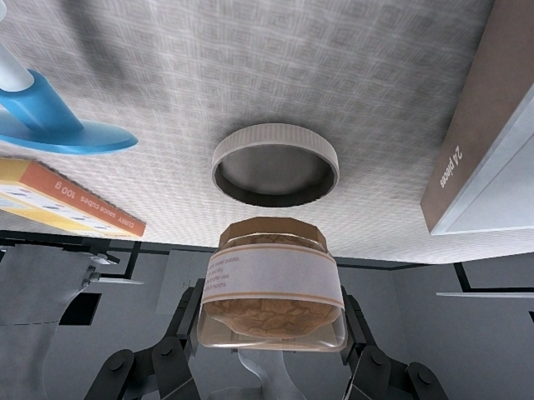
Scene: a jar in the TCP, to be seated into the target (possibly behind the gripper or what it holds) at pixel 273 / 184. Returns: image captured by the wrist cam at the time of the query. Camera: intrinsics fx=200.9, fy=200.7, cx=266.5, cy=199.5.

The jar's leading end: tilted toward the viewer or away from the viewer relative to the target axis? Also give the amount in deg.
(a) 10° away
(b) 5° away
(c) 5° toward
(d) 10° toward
a

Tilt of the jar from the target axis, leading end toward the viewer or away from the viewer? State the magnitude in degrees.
10° away

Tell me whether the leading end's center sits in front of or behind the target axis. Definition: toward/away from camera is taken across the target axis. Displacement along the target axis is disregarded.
behind

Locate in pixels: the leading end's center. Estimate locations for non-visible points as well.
(272, 242)

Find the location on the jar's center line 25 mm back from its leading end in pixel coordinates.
(271, 277)

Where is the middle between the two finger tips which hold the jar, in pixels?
(270, 285)

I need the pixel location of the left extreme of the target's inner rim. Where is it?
(216, 183)

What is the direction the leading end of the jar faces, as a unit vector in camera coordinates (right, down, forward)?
[0.03, -0.81, 0.59]

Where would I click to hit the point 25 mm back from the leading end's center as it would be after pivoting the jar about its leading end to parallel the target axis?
(271, 278)

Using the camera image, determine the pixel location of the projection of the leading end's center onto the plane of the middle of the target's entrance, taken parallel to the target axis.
(273, 203)
